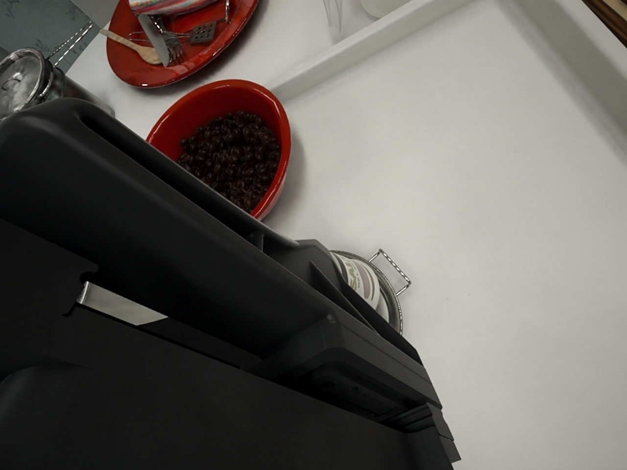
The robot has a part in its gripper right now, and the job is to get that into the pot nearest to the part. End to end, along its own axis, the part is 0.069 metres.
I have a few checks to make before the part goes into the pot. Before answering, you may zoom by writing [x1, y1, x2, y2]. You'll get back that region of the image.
[220, 140, 540, 460]
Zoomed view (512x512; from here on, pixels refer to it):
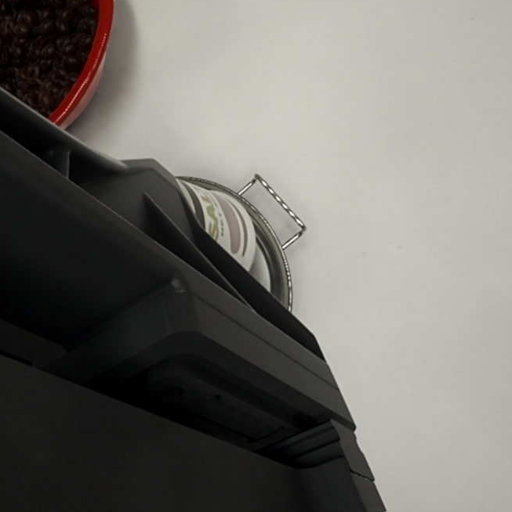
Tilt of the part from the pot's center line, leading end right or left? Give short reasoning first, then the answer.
Leading end at (205, 242)
10 mm back along its center line: (194, 239)
If it were straight, that would be at (200, 241)
The difference has a component of 6.4 px left
At about 2.41 px/mm, that's 6.4 / 2.41 = 2.7 mm
Its rear end leans asin(2.7 / 10) = 16° that way, so its leading end points right
=> right
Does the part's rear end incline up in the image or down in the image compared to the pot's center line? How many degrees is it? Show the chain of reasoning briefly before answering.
Leading end at (205, 242)
10 mm back along its center line: (194, 239)
If it were straight, that would be at (200, 241)
The difference has a component of 2.4 px up in the image
At about 2.5 px/mm, that's 2.4 / 2.5 = 1.0 mm
Its rear end leans asin(1.0 / 10) = 6° that way, so its leading end points down in the image
=> 6° up
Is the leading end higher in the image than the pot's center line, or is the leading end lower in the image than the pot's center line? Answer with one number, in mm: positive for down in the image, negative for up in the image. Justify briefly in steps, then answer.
Leading end at (205, 242), pot at (175, 286)
Gap along the axis ≈ 7.5 mm
Pushed straight in, it lands at (208, 243)
Its miss has a component of 42.6 px up in the image
Scale that way ≈ 2.33 px/mm
Offset = 42.6 / 2.33 = 18.3 mm
=> -18.3
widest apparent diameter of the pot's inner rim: 227 px
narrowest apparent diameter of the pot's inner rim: 208 px
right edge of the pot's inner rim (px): (288, 287)
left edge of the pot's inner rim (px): (77, 284)
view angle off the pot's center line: 15°
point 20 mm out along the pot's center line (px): (162, 288)
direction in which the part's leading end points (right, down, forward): [0.55, 0.29, 0.79]
